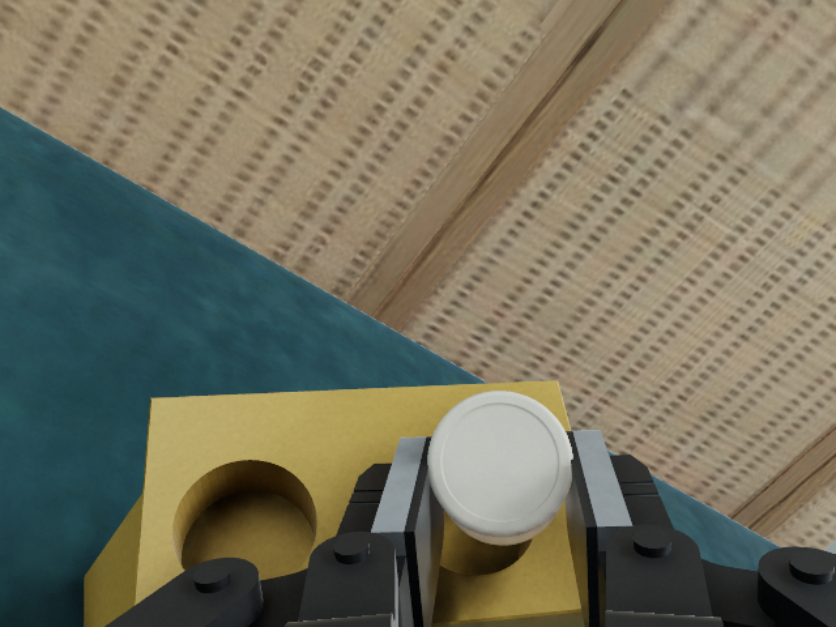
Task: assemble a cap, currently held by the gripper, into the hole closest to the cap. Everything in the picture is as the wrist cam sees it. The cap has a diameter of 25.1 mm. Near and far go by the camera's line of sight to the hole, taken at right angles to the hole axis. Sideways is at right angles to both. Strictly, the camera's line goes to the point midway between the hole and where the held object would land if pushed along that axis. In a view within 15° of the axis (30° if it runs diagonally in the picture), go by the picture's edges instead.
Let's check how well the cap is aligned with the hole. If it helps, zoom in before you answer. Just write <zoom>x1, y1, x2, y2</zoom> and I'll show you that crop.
<zoom>370, 320, 660, 610</zoom>
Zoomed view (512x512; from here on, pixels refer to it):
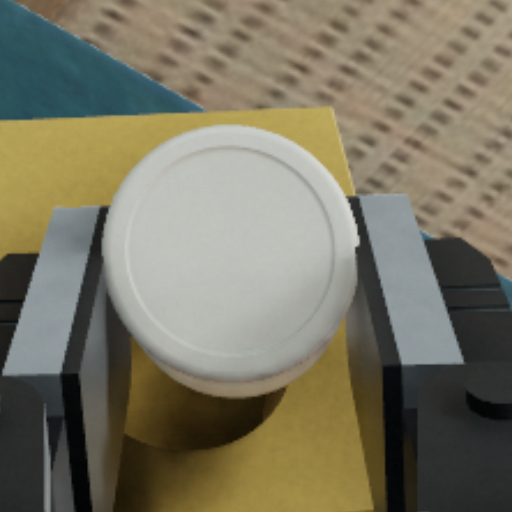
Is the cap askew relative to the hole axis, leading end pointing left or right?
Right
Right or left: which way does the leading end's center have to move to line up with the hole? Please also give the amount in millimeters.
3.3 mm left
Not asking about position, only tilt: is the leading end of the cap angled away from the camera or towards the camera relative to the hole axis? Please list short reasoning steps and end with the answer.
Leading end at (232, 284)
20 mm back along its center line: (230, 257)
If it were straight, that would be at (272, 201)
The difference has a component of 62.1 px towards the camera
At about 8.48 px/mm, that's 62.1 / 8.48 = 7.3 mm
Its back end leans asin(7.3 / 20) = 21° that way, so its leading end points away from the camera
Answer: Away
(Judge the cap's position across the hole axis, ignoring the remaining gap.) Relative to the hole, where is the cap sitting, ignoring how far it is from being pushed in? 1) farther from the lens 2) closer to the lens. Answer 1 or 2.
1
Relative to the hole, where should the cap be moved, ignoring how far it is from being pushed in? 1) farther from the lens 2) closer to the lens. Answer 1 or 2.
2
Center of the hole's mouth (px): (178, 332)
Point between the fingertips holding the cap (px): (234, 311)
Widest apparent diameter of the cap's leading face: 224 px
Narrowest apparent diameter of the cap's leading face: 218 px
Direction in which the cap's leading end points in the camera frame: [0.11, 0.33, 0.94]
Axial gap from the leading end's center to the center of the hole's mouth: 9.5 mm
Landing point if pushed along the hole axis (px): (216, 317)
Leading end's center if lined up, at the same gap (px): (193, 298)
